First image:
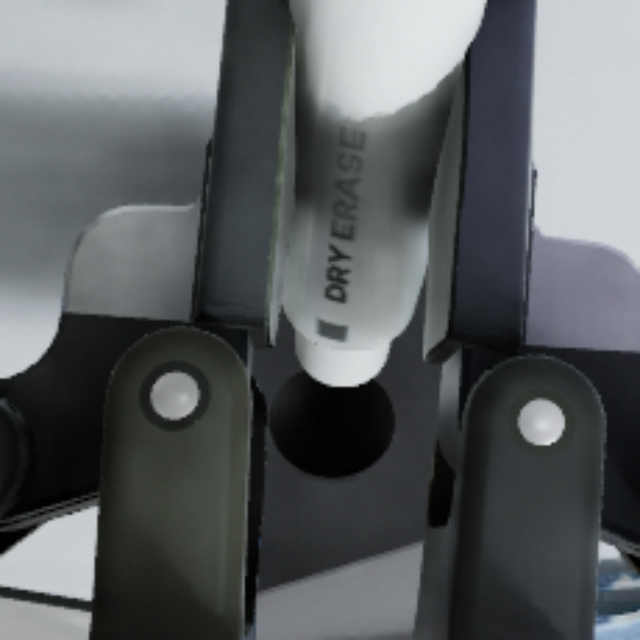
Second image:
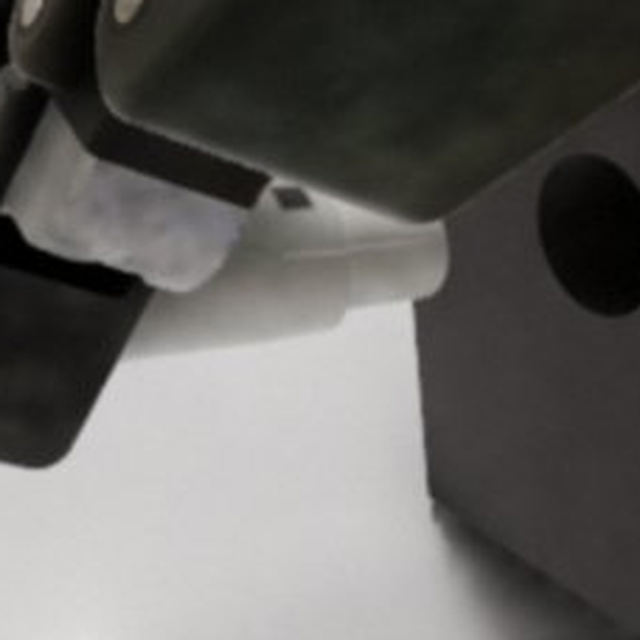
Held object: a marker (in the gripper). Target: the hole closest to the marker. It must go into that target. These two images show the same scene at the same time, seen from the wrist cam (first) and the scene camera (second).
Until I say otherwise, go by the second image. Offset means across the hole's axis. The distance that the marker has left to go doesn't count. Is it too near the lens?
Yes
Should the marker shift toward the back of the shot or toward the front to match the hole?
Toward the back
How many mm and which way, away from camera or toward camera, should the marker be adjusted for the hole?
0.7 mm away from the camera.
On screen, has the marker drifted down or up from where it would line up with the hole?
Up
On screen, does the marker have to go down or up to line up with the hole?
Down
